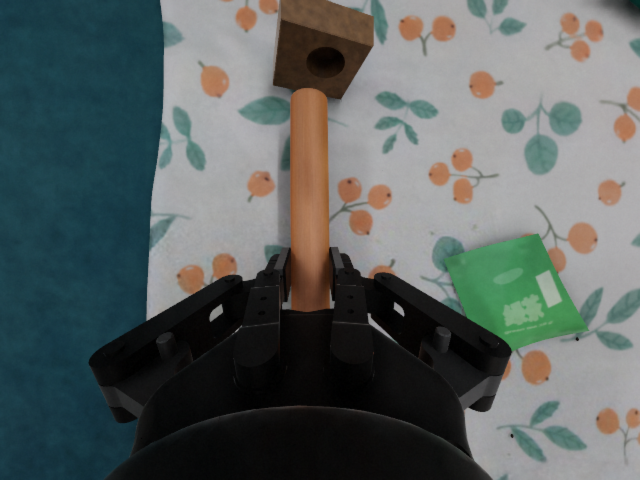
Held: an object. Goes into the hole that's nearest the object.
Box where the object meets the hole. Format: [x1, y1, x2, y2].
[170, 0, 420, 250]
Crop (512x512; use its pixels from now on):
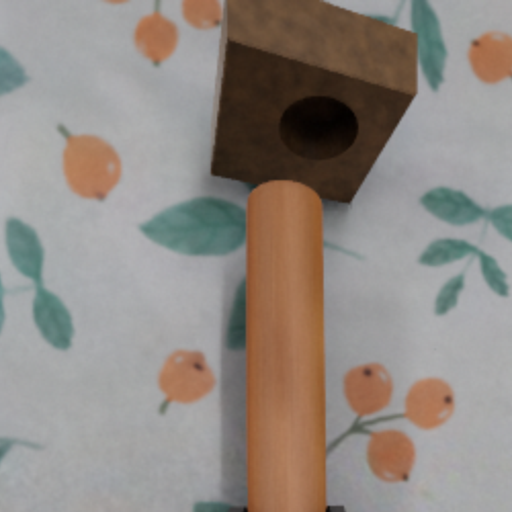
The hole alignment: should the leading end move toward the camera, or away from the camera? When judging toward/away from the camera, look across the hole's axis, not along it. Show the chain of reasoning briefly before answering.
Leading end at [284, 204], hole at [318, 130]
Gap along the axis ≈ 24.4 mm
Pushed straight in, it lands at [284, 135]
Its miss has a component of 5.2 px away from the camera
Scale that way ≈ 2.35 px/mm
Offset = 5.2 / 2.35 = 2.2 mm
Final answer: Toward
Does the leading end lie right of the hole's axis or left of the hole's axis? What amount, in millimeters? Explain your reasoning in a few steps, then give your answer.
Leading end at [284, 204], hole at [318, 130]
Gap along the axis ≈ 24.4 mm
Pushed straight in, it lands at [284, 135]
Its miss has a component of 33.6 px left
Scale that way ≈ 2.88 px/mm
Offset = 33.6 / 2.88 = 11.7 mm
Final answer: 11.7 mm left
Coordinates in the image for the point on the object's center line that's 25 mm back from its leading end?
[285, 275]
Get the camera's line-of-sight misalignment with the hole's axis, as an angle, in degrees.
50
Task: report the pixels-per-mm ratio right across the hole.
2.9
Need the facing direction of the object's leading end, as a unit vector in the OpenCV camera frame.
[-0.01, -1.00, 0.01]
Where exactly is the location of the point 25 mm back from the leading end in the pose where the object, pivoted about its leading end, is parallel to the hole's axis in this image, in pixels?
[284, 275]
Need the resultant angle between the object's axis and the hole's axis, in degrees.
1
